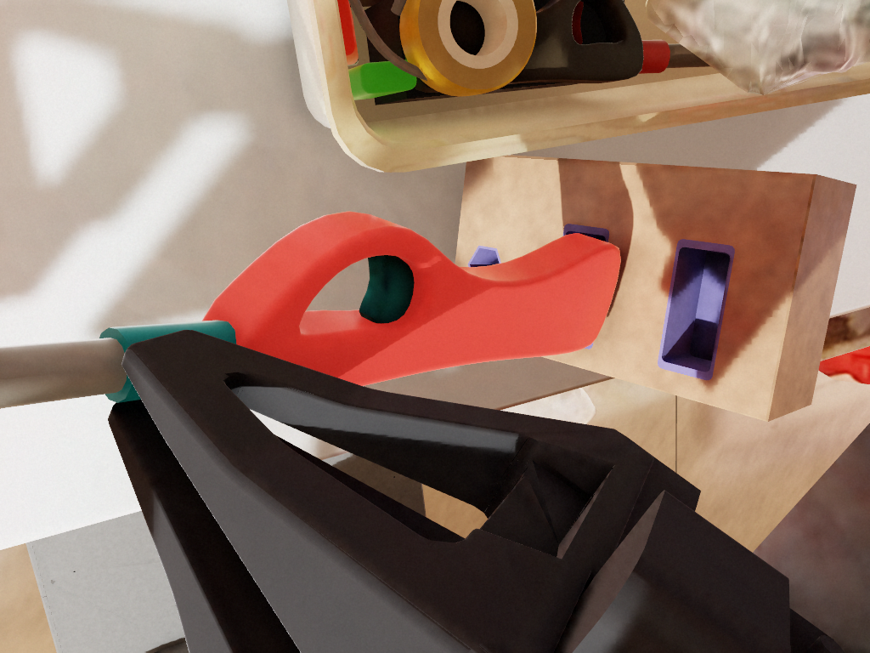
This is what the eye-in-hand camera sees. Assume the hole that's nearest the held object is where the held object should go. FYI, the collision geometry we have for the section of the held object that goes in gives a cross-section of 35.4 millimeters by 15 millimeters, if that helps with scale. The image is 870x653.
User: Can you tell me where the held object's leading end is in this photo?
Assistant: (594, 290)
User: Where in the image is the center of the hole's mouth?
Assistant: (578, 286)
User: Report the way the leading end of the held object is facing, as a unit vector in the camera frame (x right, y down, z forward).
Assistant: [0.63, -0.07, 0.77]
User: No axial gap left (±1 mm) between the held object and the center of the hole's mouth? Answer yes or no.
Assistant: no
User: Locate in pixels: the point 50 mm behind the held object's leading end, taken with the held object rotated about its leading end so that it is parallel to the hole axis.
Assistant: (497, 294)
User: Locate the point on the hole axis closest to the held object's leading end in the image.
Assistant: (567, 286)
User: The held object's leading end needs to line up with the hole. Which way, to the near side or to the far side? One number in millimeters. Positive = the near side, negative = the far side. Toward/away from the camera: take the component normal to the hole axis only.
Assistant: -10.4
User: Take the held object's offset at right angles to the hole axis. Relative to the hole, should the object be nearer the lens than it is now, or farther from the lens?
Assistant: Farther
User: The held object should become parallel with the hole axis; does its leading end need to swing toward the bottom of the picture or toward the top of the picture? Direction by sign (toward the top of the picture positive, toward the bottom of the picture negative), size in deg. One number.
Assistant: -0.6
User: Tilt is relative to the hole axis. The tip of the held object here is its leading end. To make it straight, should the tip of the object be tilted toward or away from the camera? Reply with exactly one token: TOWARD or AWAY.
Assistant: TOWARD
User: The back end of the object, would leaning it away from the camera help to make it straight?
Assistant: Yes
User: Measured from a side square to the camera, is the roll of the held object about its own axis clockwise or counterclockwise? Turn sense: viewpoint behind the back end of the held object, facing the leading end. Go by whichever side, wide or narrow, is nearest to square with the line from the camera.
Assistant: clockwise
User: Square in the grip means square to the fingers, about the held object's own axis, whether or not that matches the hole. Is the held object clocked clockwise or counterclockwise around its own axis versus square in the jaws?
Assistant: counterclockwise
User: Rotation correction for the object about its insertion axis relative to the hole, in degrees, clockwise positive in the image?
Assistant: -8.5
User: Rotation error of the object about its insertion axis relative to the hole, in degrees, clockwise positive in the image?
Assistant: +8.5
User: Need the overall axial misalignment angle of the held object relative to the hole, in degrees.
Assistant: 5.1°
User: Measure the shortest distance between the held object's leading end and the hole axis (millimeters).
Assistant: 10.5 mm
